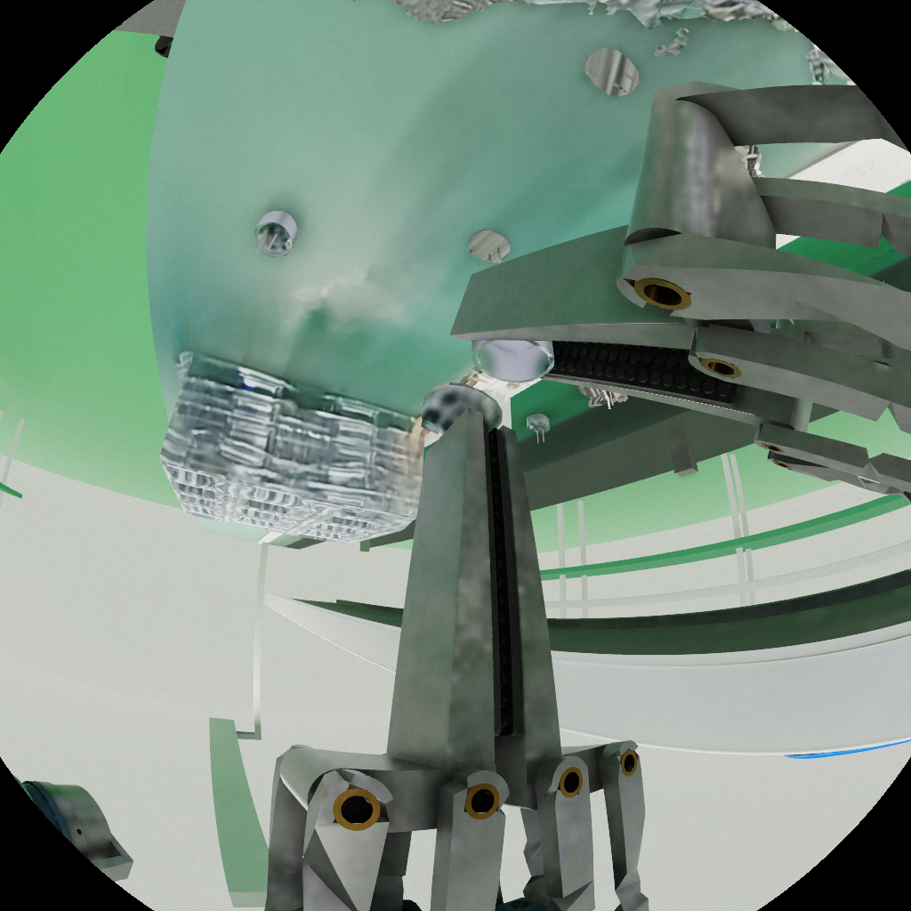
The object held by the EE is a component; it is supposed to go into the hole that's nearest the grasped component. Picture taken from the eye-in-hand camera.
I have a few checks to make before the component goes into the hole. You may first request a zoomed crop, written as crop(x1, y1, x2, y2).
crop(320, 270, 590, 540)
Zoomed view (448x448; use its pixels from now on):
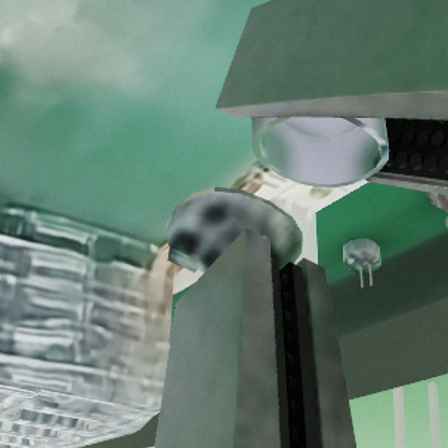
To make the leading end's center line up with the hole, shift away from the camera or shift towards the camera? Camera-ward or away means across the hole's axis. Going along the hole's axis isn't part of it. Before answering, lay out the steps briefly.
Leading end at [235, 236], hole at [322, 151]
Gap along the axis ≈ 19.1 mm
Pushed straight in, it lands at [236, 147]
Its miss has a component of 5.3 px towards the camera
Scale that way ≈ 3.09 px/mm
Offset = 5.3 / 3.09 = 1.7 mm
Final answer: away
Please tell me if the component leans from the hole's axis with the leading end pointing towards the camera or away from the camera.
away
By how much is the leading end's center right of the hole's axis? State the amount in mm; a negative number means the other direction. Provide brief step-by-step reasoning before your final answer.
Leading end at [235, 236], hole at [322, 151]
Gap along the axis ≈ 19.1 mm
Pushed straight in, it lands at [236, 147]
Its miss has a component of 86.0 px left
Scale that way ≈ 5.3 px/mm
Offset = 86.0 / 5.3 = 16.2 mm
Final answer: -16.2
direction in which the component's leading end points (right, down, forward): [0.02, -0.78, 0.63]
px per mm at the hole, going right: 5.2
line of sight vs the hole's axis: 54 degrees
